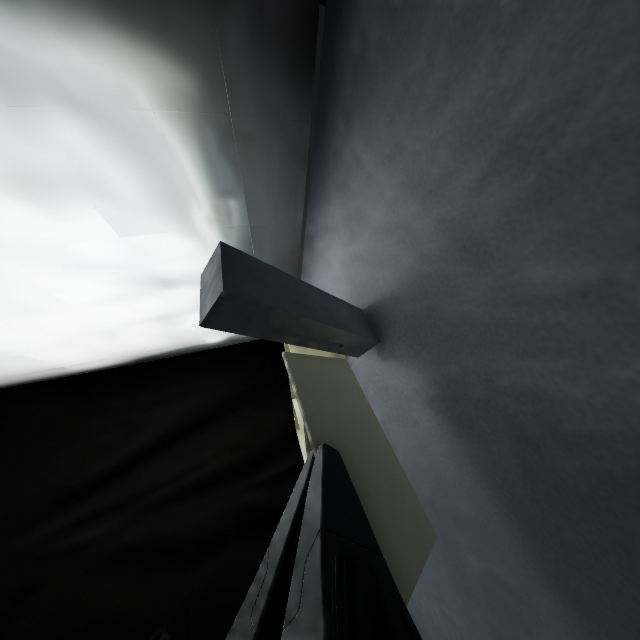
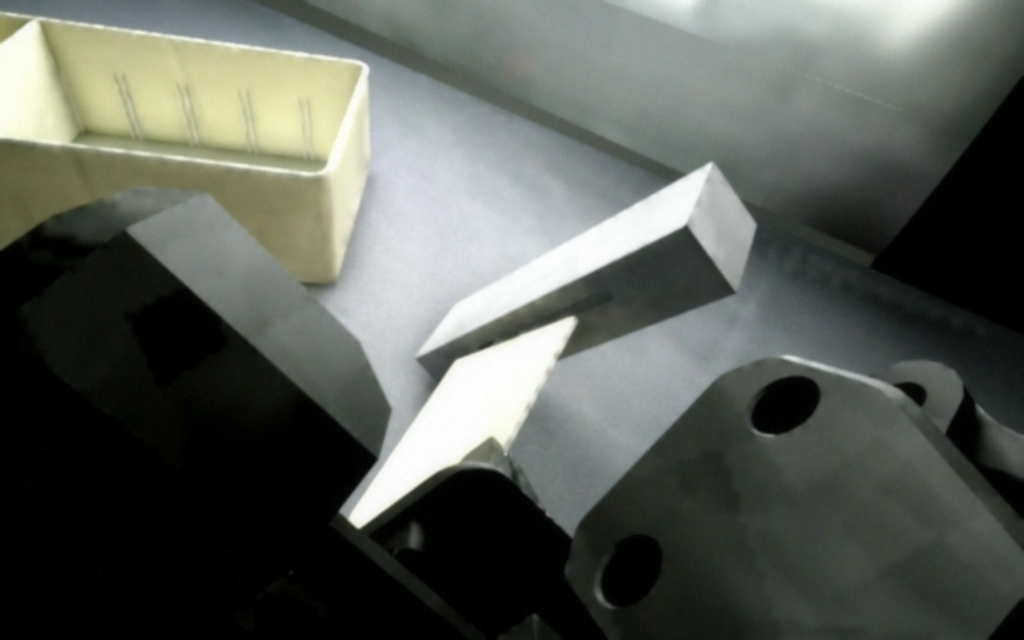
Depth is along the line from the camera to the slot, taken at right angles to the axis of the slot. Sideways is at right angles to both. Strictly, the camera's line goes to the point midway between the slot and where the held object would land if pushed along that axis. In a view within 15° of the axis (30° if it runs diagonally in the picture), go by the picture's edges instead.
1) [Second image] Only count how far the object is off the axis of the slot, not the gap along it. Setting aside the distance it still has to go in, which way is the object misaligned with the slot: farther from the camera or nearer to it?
Farther
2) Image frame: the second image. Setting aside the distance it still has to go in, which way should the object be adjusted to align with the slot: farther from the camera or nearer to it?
Nearer
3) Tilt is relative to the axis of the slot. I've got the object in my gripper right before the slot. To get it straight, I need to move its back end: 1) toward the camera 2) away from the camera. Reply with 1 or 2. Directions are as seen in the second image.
1
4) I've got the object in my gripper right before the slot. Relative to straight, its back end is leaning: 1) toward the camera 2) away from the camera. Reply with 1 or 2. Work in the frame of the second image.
2
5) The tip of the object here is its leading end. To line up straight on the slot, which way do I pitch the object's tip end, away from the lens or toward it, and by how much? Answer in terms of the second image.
Away from the lens, 4°
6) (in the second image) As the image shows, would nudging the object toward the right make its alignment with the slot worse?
No
